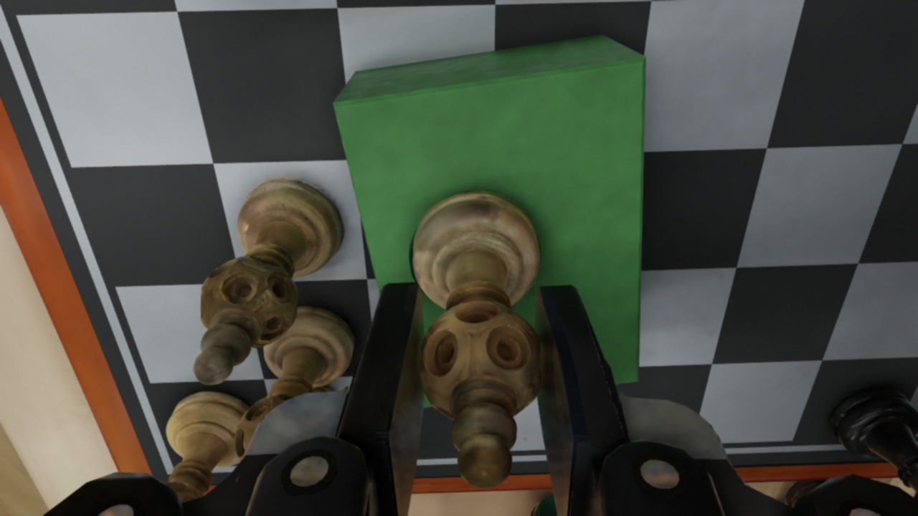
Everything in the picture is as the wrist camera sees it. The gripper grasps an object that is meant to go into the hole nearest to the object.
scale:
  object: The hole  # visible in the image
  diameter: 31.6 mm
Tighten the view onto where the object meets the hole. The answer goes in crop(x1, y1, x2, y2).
crop(240, 46, 710, 516)
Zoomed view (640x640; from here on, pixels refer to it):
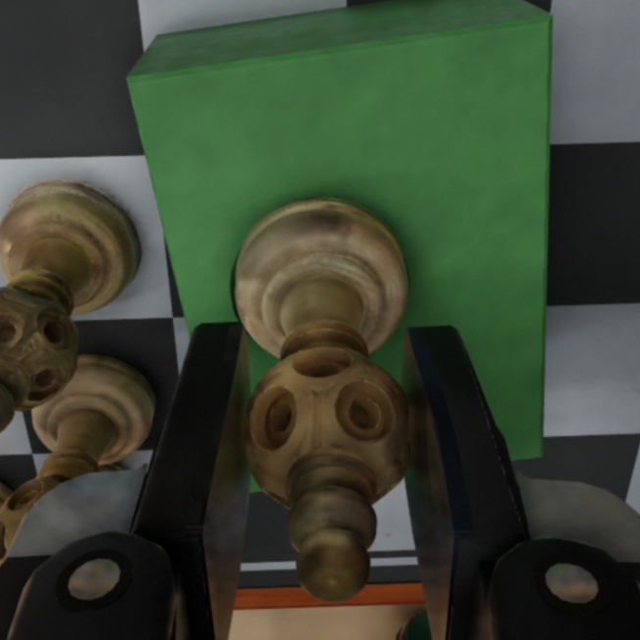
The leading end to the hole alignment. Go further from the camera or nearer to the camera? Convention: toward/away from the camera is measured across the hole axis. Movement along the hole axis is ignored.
Further
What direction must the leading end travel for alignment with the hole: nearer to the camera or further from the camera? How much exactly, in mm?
Further, 4 mm
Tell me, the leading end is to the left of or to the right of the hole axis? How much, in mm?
0 mm
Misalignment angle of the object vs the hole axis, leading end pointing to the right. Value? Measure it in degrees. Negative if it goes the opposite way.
1
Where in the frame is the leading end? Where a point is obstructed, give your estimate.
[320, 270]
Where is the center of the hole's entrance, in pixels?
[319, 289]
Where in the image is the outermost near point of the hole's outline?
[310, 206]
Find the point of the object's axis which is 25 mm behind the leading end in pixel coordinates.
[325, 349]
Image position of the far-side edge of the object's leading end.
[328, 340]
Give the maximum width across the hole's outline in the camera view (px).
179 px
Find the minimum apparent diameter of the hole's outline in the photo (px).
156 px
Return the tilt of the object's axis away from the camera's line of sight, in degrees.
27 degrees
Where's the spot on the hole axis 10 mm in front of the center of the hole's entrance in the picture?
[322, 318]
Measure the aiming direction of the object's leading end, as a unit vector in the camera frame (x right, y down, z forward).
[-0.01, -0.48, 0.88]
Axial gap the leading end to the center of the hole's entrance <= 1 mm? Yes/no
Yes
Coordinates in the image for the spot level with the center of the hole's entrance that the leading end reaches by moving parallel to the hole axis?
[320, 269]
